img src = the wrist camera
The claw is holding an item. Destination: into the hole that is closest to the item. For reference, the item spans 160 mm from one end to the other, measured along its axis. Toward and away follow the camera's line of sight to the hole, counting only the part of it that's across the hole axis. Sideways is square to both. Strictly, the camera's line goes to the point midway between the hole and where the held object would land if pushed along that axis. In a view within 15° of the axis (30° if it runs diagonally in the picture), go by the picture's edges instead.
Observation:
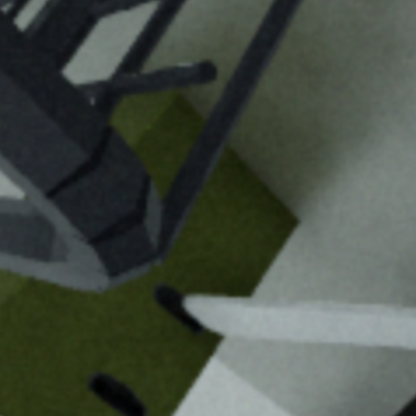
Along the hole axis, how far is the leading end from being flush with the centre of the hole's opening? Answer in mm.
6 mm
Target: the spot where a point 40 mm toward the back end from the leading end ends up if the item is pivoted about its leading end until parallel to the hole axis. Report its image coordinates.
(343, 358)
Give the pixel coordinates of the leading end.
(196, 313)
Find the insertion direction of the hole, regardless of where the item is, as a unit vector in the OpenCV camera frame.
[-0.62, 0.05, 0.78]
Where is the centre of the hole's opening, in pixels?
(181, 308)
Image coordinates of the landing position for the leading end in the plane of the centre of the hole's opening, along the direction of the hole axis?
(179, 308)
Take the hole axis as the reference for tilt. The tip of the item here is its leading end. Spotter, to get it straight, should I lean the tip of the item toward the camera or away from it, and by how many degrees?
Away from the camera, 3°
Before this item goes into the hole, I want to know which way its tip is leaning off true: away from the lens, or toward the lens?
Toward the lens
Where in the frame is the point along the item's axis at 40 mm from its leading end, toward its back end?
(358, 333)
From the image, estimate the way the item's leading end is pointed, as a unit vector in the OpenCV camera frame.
[-0.68, 0.12, 0.72]
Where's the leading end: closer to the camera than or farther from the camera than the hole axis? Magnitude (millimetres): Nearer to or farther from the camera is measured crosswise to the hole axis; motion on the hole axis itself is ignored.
0 mm
